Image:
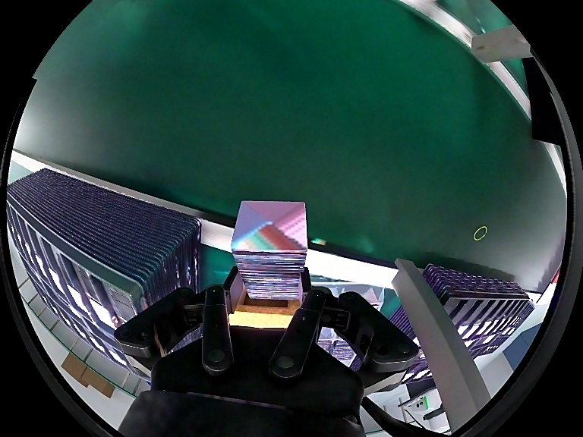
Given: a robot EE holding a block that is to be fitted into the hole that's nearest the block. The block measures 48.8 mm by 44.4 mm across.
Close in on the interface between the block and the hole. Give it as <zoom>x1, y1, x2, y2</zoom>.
<zoom>180, 160, 360, 340</zoom>
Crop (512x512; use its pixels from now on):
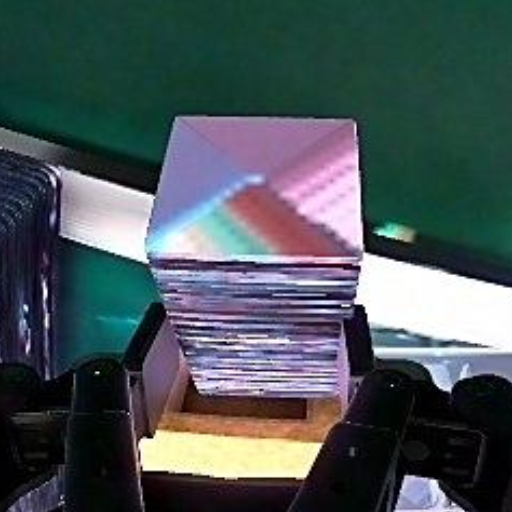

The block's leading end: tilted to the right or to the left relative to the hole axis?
Right

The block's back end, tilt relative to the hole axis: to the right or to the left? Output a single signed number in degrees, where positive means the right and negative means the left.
-2

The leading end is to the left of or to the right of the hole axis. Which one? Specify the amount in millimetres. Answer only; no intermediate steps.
Right, 11.4 mm

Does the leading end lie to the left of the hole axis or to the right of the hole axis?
Right

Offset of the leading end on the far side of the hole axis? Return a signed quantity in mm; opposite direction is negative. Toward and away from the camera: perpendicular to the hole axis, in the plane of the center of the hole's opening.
+3.4

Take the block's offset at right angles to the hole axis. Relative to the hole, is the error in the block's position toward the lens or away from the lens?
Away from the lens

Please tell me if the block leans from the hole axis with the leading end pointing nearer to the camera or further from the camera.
Further

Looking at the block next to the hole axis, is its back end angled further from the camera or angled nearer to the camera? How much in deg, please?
Nearer, 23 degrees

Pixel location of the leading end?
(270, 340)

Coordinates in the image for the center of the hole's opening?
(240, 371)

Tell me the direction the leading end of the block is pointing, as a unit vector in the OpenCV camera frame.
[-0.03, 0.68, 0.73]

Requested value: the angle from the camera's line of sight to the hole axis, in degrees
45 degrees

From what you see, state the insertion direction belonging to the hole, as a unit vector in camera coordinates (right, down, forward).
[-0.03, 0.91, 0.41]

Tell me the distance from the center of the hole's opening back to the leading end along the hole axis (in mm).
12.2 mm

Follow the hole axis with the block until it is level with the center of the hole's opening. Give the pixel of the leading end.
(270, 364)

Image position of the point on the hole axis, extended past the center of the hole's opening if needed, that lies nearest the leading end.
(239, 347)

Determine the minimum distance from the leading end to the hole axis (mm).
11.9 mm
